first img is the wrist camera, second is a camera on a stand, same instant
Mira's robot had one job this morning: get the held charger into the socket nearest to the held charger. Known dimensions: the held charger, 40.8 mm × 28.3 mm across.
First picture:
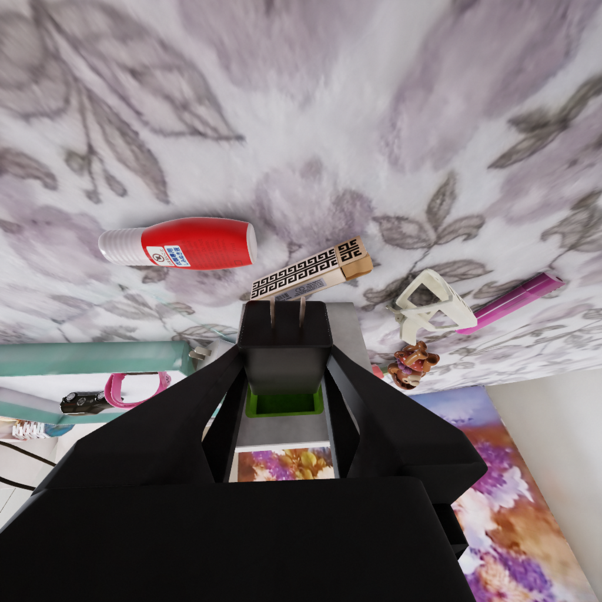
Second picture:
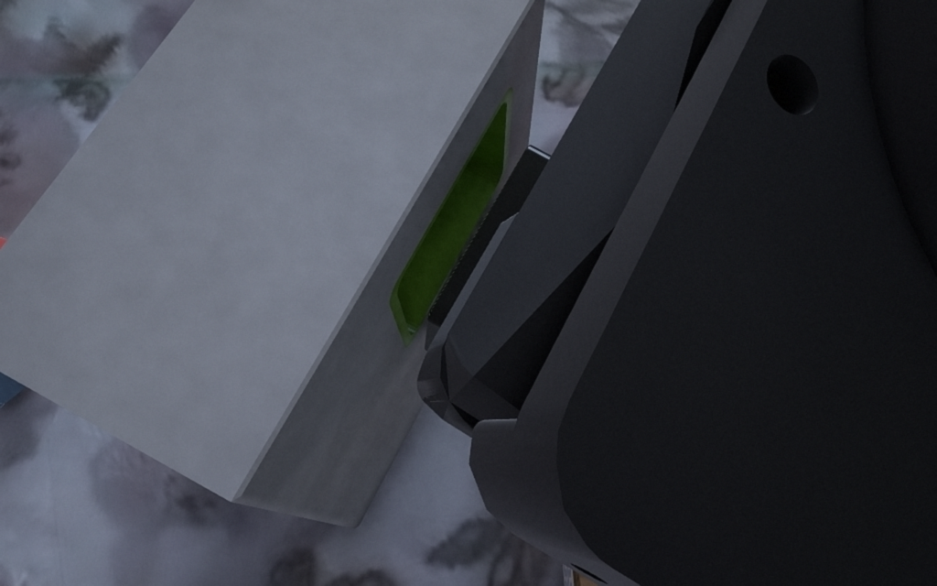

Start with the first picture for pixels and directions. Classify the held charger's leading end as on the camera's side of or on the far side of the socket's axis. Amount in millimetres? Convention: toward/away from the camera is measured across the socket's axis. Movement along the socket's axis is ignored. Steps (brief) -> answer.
The first picture: leading end at (285, 372), socket at (285, 386)
The second picture: leading end at (473, 249), socket at (456, 223)
Let g be the gap along the axis, d the offset away from the first picture's camera, and s the offset to the right in the first picture
s ≈ 0.8 mm
In the first picture it looks 8.5 mm out along the axis: 0.27 g + 0.96 d - 0.01 s = 8.5
In the second picture it looks 5.3 mm out along the axis: 0.98 g + 0.21 d - 0.07 s = 5.3
Solving: g = 3.8 mm, d = 7.8 mm
So: far side, 7.8 mm
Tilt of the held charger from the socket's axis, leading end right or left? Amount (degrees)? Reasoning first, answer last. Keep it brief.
Leading end at (285, 372)
50 mm back along its center line: (286, 323)
If it were straight, that would be at (283, 333)
The difference has a component of 3.1 px right
At about 2.17 px/mm, that's 3.1 / 2.17 = 1.4 mm
Its rear end leans asin(1.4 / 50) = 2° that way, so its leading end points left
So: left, 2°
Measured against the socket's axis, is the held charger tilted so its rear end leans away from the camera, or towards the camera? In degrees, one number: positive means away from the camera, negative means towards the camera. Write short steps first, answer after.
If it were straight, the held charger would be seen about 19° from end-on
It's seen about 25° from end-on
Its rear end leans 25 - 19 = 6° away from the camera, so its leading end points towards the camera
So: 6
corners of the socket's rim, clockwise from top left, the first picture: (253, 365), (315, 362), (320, 410), (249, 414)
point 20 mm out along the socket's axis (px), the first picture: (284, 376)
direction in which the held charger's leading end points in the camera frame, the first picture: [-0.06, 0.71, 0.70]
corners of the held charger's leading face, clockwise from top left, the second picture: (530, 137), (510, 199), (422, 351), (425, 315)
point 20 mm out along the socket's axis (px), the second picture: (551, 267)
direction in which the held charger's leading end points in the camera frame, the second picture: [-0.88, -0.48, 0.07]
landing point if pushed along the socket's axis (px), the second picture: (457, 242)
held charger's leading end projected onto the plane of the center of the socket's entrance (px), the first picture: (285, 374)
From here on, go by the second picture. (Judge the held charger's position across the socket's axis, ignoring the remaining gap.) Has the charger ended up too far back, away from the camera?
Yes
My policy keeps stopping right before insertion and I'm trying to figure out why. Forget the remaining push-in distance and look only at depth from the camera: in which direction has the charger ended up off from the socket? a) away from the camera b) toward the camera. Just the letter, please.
a
